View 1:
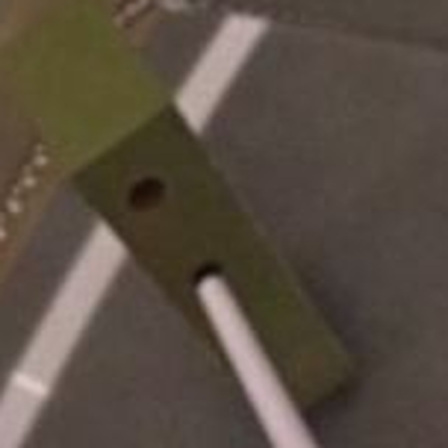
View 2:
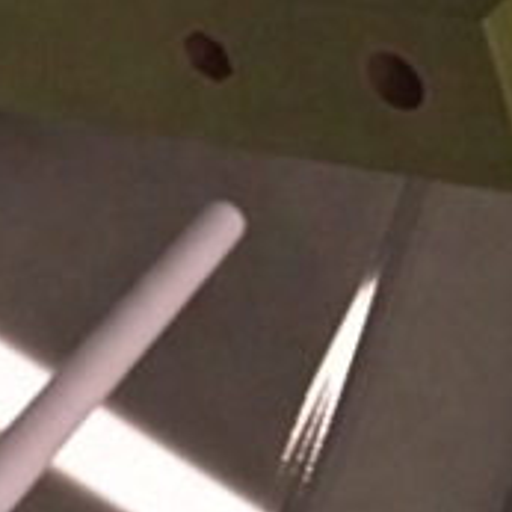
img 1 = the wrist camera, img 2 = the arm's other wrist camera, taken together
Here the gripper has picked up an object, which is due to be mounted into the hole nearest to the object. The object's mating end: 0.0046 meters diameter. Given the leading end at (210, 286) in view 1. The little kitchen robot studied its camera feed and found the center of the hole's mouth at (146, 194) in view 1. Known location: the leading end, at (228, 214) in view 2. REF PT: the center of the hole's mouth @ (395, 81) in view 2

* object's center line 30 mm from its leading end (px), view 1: (274, 407)
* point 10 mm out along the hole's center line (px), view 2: (330, 144)
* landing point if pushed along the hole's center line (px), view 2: (366, 80)
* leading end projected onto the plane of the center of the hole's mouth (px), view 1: (158, 205)

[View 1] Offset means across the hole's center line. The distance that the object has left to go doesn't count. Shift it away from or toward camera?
Toward

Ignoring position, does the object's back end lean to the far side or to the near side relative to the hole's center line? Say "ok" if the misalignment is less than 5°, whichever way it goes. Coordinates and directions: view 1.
near side

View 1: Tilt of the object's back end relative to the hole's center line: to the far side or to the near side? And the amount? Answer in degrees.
near side, 9°

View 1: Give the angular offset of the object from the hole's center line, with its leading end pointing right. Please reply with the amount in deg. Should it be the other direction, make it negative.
3

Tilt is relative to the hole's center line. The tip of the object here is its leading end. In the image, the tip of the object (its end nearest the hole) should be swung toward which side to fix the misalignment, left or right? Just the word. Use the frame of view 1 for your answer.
left

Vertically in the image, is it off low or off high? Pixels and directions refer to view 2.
High

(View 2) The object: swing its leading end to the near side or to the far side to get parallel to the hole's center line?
near side
